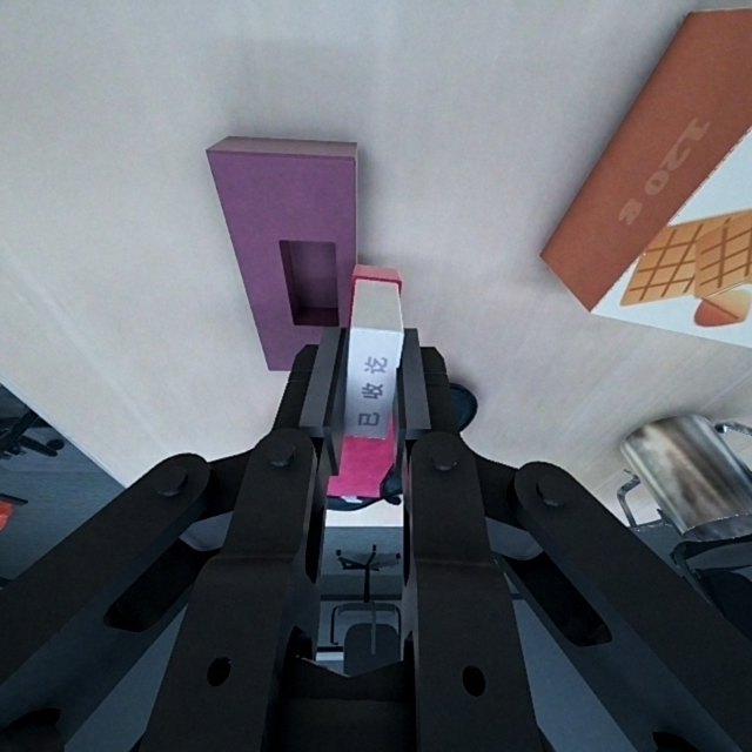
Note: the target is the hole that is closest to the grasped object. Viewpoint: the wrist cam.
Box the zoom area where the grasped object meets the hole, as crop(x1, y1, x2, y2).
crop(190, 160, 550, 520)
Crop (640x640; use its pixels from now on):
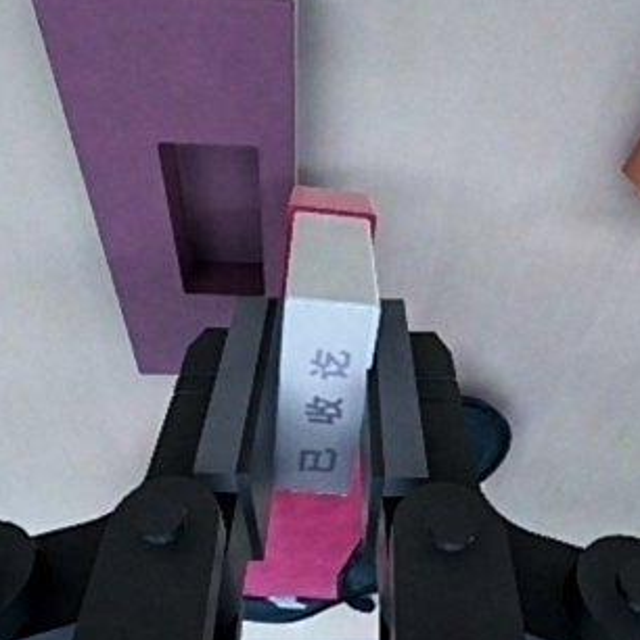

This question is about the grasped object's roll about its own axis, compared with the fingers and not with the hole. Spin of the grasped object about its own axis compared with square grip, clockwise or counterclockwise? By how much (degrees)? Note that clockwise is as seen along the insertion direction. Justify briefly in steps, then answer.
Across its leading end, its midline runs from (287, 265) to (359, 272)
Square in the fingers, that would run from (287, 268) to (359, 269)
So it's rolled about 6° clockwise
Answer: 6 deg clockwise

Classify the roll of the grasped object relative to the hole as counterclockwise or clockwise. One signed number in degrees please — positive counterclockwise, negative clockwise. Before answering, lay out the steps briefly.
Across its leading end, its midline runs from (287, 265) to (359, 272)
Matched to the hole, that would run from (287, 267) to (359, 270)
So it's rolled about 4° clockwise
Answer: -4

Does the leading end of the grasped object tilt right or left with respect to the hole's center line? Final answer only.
right

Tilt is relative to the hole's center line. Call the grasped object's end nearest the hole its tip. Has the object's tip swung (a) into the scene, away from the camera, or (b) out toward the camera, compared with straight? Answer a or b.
a
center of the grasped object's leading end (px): (323, 269)
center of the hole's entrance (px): (217, 227)
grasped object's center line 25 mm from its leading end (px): (322, 306)
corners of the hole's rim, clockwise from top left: (156, 142), (258, 145), (265, 296), (183, 294)
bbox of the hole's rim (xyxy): [156, 142, 265, 296]
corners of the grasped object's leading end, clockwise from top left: (293, 184), (370, 193), (349, 342), (282, 335)
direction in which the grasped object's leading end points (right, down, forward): [0.00, -0.49, 0.87]
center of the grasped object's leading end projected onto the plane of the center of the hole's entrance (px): (323, 234)
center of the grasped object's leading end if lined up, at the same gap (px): (208, 261)
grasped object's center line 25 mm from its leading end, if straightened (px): (324, 335)
